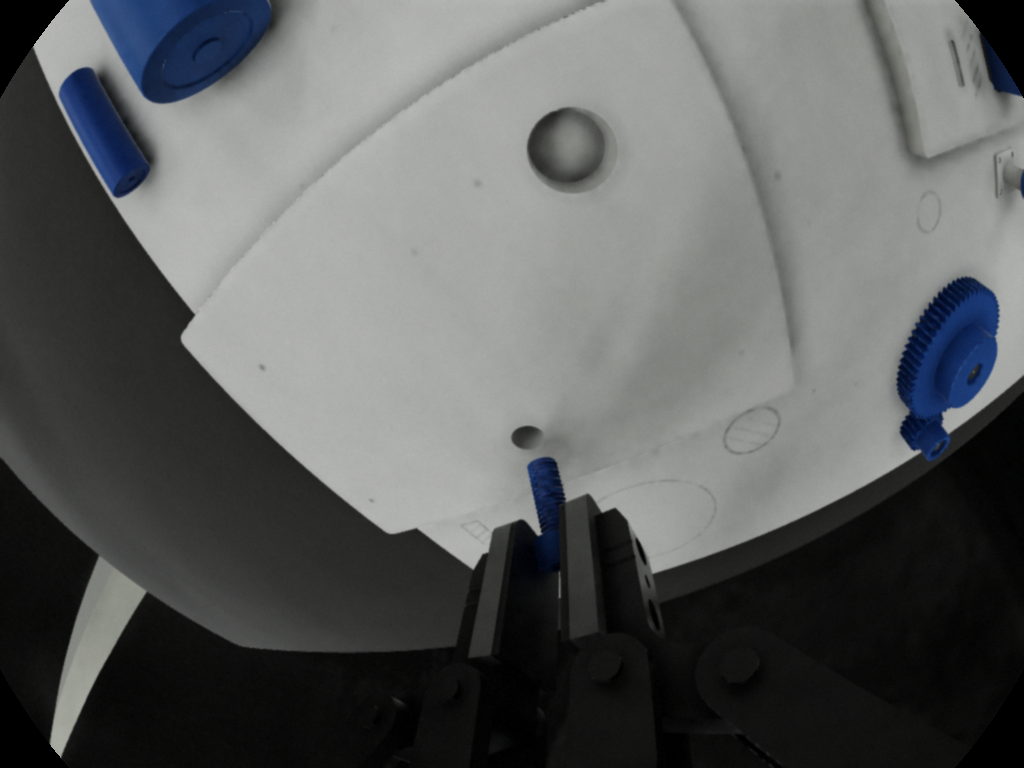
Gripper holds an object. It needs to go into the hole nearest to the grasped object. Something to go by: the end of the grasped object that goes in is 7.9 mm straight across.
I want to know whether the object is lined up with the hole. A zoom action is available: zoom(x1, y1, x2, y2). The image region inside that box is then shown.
zoom(460, 410, 630, 580)
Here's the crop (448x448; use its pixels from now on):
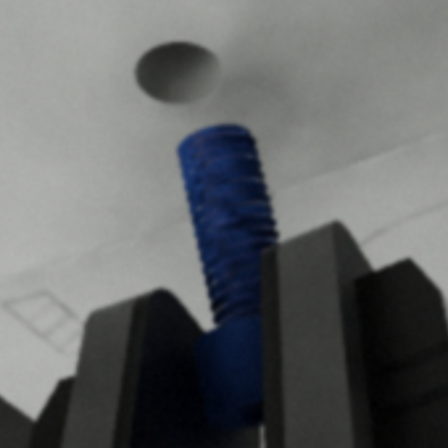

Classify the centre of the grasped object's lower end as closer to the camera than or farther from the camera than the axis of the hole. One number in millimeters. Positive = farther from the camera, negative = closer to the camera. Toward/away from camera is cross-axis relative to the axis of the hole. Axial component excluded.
+1.9

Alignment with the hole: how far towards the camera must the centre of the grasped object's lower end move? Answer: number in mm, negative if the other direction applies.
+1.9

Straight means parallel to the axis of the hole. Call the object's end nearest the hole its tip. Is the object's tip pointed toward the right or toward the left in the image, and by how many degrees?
Toward the left, 11°

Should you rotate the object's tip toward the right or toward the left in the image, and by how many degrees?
Toward the right, 11°

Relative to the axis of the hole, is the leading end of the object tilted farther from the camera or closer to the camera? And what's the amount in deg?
15° closer

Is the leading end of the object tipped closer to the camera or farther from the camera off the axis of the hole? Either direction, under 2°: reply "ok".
Closer
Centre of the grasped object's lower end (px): (215,143)
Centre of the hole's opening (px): (179,74)
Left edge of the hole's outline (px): (135,75)
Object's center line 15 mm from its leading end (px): (247,282)
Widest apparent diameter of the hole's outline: 86 px
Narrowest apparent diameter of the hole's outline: 61 px
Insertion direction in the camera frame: [0.04, -0.60, 0.80]
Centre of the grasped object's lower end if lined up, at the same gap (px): (178,131)
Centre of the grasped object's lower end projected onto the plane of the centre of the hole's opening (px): (214,87)
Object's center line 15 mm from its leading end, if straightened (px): (217,266)
